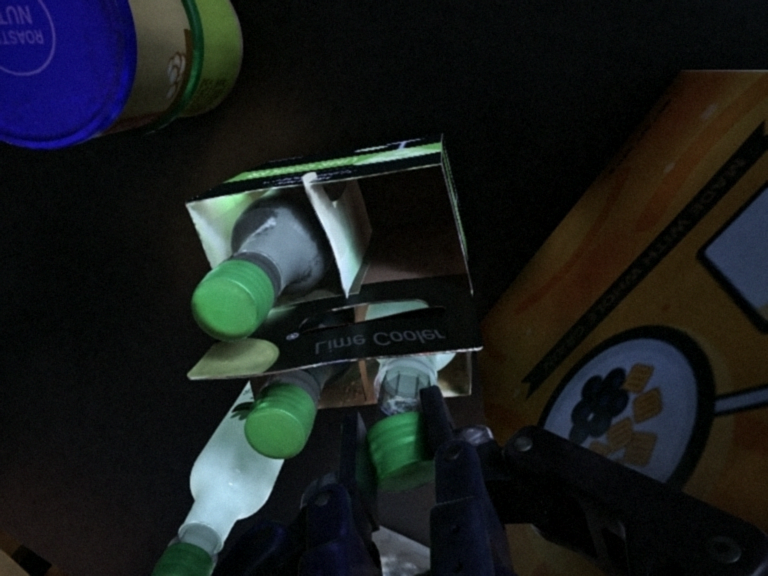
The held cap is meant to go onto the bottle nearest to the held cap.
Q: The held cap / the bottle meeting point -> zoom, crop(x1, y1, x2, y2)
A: crop(310, 350, 440, 480)
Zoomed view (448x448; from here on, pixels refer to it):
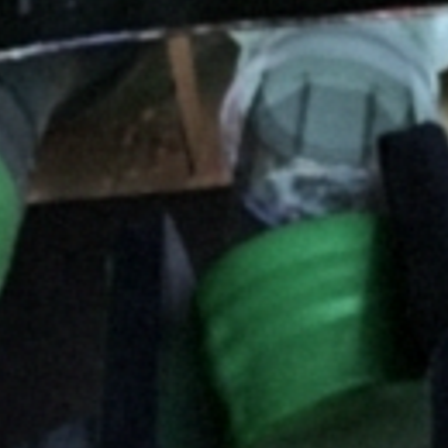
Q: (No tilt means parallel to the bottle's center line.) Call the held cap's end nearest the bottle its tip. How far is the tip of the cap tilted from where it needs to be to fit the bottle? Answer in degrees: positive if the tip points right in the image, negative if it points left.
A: -21.3°
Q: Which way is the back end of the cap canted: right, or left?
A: It's canted right.
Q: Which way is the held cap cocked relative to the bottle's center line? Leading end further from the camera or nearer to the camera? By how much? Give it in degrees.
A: Nearer, 24.8 degrees
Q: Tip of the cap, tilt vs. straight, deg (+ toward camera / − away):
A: 24.8°
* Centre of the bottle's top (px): [319, 228]
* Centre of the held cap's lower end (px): [307, 273]
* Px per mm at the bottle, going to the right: 9.5
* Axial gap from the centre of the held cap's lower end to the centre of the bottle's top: 7.4 mm
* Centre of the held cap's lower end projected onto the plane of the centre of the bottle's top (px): [313, 228]
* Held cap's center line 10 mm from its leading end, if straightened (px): [298, 340]
